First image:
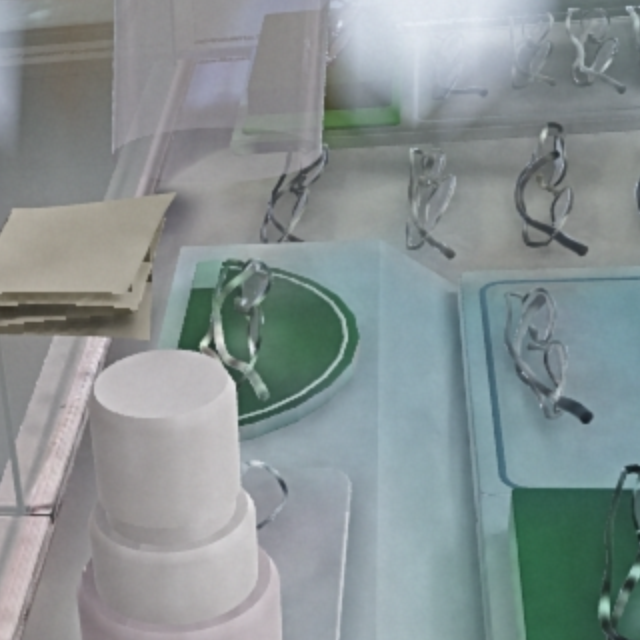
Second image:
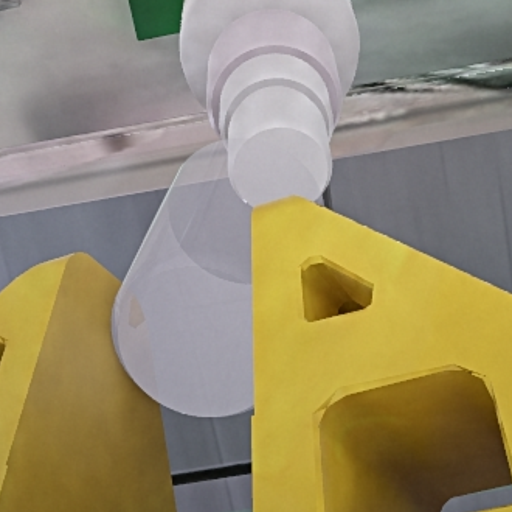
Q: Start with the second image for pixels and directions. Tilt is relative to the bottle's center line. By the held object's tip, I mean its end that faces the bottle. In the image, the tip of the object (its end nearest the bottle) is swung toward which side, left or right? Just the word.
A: right
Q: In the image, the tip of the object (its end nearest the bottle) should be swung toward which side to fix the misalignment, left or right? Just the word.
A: left
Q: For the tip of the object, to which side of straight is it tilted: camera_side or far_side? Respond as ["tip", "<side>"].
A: ["tip", "far_side"]
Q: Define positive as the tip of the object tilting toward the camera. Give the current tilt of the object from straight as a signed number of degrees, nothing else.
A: -3
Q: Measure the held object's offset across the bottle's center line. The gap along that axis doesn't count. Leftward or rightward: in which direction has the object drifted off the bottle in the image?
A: Leftward
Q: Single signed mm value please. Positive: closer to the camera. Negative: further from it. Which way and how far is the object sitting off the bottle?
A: 4.6
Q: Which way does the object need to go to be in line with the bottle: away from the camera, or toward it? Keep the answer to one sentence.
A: It needs to go away from the camera.
